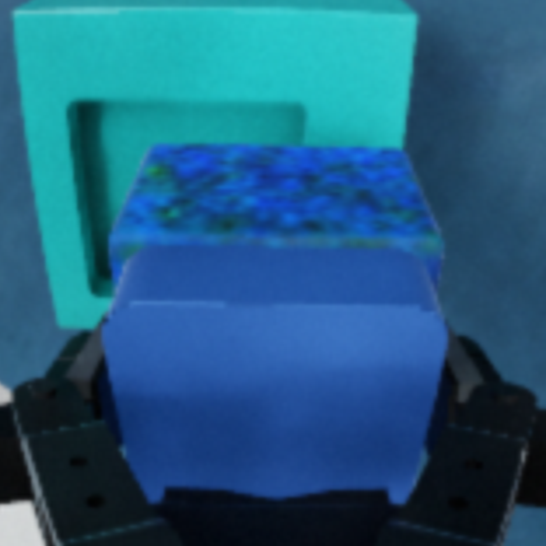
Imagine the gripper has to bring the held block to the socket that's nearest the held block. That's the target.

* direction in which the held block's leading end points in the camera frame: [-0.02, -0.48, 0.88]
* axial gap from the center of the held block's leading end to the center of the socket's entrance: 17 mm

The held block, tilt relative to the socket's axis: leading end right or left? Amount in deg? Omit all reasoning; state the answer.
1° right

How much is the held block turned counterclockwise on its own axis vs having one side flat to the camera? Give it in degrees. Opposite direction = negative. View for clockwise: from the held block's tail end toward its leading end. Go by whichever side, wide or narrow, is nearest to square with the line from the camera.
0
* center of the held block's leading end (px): [275, 257]
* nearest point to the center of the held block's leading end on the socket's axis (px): [180, 241]
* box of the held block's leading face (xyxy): [144, 143, 409, 351]

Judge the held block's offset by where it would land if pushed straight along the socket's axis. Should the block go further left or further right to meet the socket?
left

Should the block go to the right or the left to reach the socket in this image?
The left
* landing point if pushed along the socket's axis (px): [274, 224]

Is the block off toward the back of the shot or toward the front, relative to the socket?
Toward the back

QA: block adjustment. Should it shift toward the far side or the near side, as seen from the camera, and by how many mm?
Near side, 2 mm

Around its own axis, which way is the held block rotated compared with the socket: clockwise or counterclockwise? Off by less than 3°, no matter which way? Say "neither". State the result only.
neither
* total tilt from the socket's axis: 1°
